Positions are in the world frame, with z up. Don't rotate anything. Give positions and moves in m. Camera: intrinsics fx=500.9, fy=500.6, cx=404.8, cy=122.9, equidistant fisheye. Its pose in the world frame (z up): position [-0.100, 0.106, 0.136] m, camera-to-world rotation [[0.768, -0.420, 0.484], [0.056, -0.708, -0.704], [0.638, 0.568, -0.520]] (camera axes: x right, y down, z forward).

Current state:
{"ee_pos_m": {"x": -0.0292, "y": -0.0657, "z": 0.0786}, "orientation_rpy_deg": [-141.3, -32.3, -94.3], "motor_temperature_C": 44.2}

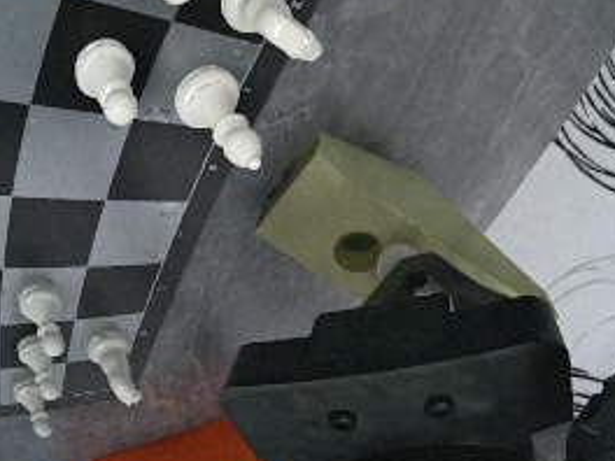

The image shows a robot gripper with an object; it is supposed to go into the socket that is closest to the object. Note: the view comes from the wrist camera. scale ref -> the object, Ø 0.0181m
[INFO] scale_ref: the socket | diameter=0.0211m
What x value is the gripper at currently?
-0.0292
